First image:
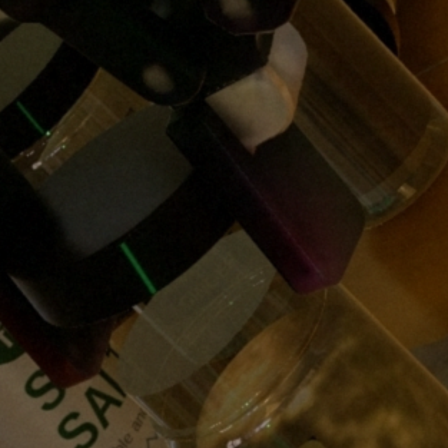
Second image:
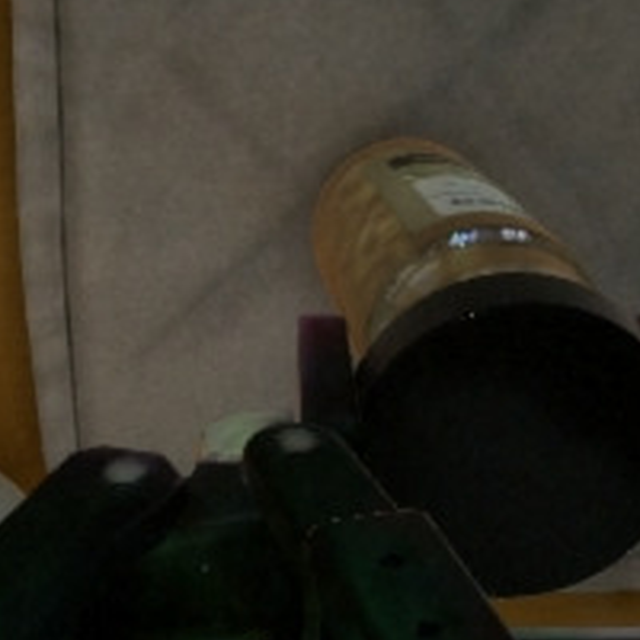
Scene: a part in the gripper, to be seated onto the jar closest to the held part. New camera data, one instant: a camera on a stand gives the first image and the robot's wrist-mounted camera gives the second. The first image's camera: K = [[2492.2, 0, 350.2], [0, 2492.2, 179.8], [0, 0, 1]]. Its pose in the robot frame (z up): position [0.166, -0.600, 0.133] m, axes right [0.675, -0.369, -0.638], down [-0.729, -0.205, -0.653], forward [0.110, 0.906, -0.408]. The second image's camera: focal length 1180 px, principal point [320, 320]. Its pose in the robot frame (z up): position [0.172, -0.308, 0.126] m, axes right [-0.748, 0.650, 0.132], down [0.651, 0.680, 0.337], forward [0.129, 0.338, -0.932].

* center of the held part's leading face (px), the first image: [149, 232]
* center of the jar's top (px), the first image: [197, 310]
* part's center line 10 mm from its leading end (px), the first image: [112, 186]
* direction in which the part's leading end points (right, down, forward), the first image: [0.54, 0.73, 0.42]
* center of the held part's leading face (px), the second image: [504, 420]
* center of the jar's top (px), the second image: [508, 376]
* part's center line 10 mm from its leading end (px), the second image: [517, 458]
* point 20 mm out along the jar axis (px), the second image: [551, 434]
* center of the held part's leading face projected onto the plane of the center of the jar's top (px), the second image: [471, 372]
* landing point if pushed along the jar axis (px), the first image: [221, 300]

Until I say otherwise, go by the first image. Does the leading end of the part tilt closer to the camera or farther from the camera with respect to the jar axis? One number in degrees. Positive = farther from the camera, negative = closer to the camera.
1

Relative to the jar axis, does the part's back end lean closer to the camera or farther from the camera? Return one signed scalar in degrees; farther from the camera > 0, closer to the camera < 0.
-1

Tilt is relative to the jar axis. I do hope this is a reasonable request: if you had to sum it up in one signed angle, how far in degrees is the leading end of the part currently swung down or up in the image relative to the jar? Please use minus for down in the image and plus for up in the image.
-7°

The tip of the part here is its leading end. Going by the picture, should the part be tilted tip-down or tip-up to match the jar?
tip-up

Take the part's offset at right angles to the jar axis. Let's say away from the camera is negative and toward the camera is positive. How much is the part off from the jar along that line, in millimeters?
+4 mm

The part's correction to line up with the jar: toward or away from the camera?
Away

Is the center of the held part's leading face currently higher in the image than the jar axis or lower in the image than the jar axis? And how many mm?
higher, 4 mm

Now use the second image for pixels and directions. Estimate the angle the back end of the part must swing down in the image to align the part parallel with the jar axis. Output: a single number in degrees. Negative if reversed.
-3

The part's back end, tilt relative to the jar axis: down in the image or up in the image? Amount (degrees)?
down, 3°
